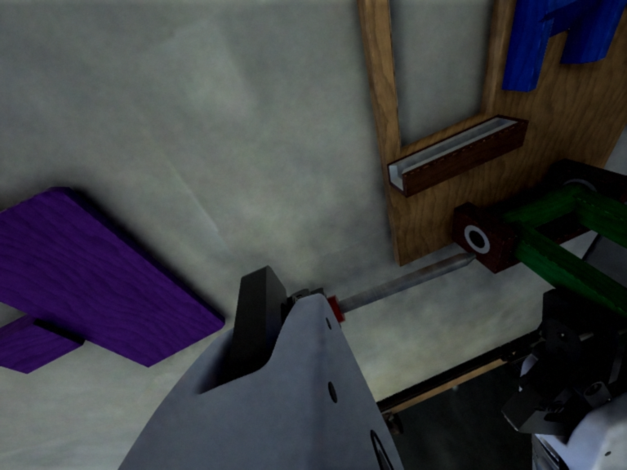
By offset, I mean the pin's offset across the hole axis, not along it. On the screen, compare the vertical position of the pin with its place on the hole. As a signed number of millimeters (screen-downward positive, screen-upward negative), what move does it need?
-8.6 mm

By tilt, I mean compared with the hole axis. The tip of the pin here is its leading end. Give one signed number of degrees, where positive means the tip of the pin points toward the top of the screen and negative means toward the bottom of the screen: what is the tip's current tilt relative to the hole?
-3

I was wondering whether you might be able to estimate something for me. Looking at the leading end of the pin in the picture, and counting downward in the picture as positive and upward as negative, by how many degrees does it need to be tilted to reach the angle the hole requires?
-3°

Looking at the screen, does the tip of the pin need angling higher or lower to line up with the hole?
Higher

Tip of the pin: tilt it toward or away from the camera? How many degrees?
Away, 6°
